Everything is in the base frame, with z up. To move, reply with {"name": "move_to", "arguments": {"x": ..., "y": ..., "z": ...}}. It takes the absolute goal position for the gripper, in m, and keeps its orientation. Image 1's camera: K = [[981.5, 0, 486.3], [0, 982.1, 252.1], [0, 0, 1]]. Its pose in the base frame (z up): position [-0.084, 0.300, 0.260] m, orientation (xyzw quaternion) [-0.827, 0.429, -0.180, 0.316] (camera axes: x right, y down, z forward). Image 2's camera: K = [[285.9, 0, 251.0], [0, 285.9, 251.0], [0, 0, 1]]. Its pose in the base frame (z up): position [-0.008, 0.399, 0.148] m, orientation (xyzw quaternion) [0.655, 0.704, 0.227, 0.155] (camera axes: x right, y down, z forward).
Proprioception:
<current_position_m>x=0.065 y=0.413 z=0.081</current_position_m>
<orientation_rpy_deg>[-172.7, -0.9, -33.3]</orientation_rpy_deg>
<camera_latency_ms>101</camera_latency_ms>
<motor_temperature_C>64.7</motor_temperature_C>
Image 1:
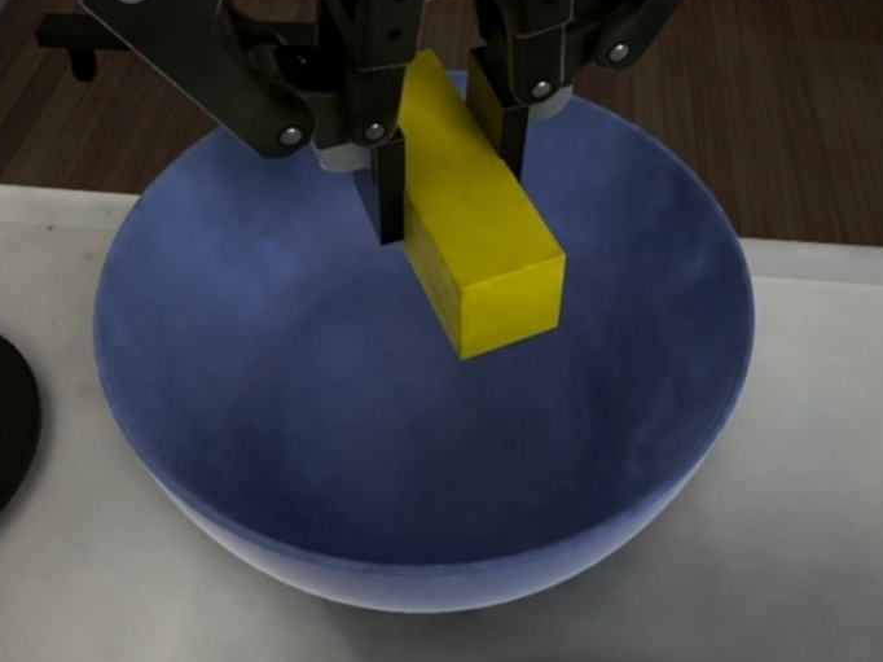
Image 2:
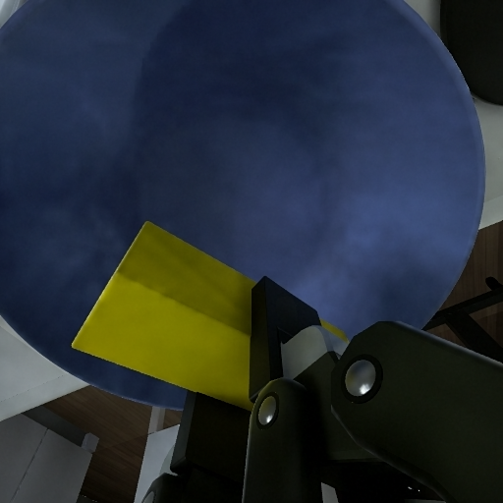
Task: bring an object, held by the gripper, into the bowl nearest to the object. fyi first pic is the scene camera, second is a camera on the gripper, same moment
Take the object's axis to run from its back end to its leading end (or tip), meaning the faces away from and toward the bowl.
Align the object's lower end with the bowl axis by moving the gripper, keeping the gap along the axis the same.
{"name": "move_to", "arguments": {"x": 0.056, "y": 0.412, "z": 0.081}}

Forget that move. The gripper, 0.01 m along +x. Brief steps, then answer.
Now at x=0.065 y=0.413 z=0.081
Move by x=0.010 y=0.000 z=0.000
x: 0.065 + 0.010 = 0.075
y: 0.413 + 0.000 = 0.413
z: 0.081 + 0.000 = 0.081
Final answer: {"name": "move_to", "arguments": {"x": 0.075, "y": 0.413, "z": 0.081}}
